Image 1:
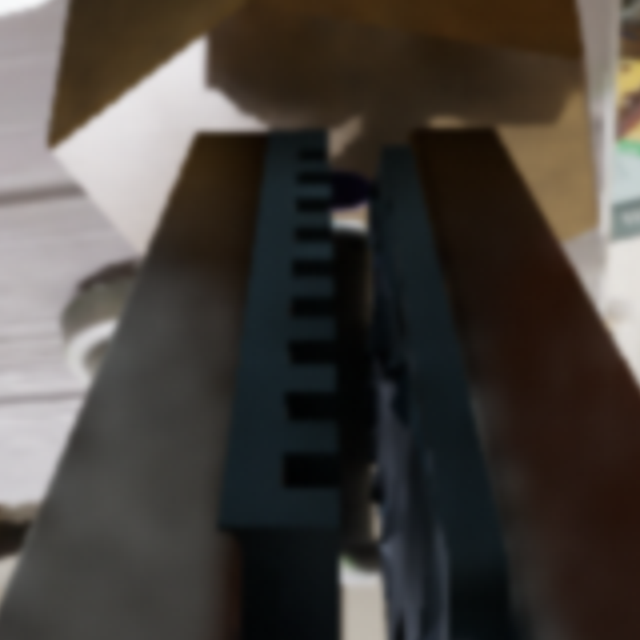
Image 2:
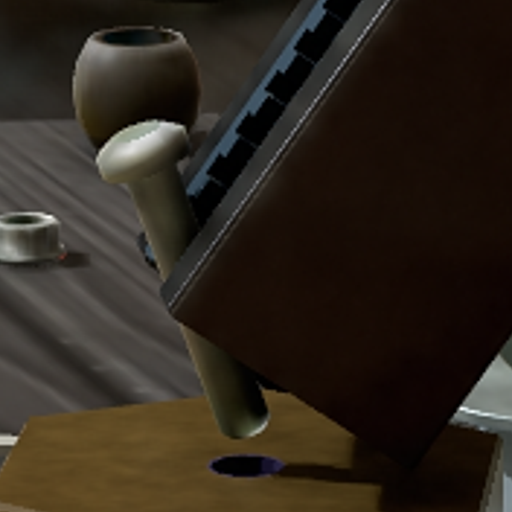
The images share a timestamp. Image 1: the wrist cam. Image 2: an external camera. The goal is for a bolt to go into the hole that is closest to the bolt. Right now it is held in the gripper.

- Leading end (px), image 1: [342, 223]
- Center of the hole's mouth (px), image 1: [337, 191]
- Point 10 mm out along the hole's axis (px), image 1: [338, 306]
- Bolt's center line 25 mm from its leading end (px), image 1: [346, 563]
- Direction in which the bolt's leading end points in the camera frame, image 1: [0.00, -0.98, 0.18]
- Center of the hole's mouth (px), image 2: [246, 465]
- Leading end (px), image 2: [248, 430]
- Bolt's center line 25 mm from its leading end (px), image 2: [140, 144]
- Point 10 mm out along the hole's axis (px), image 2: [245, 343]
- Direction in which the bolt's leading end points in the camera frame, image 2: [0.35, 0.91, 0.21]
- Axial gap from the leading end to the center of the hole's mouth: 3.0 mm
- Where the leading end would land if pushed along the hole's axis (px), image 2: [248, 467]
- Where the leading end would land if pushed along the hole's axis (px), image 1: [342, 190]
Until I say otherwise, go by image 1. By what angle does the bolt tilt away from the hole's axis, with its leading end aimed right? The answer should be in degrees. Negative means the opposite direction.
0
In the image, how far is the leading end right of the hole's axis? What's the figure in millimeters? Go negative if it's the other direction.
0.4
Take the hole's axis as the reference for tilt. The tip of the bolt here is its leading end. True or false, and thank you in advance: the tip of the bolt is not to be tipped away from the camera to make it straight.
False
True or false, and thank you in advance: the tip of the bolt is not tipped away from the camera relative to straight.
True
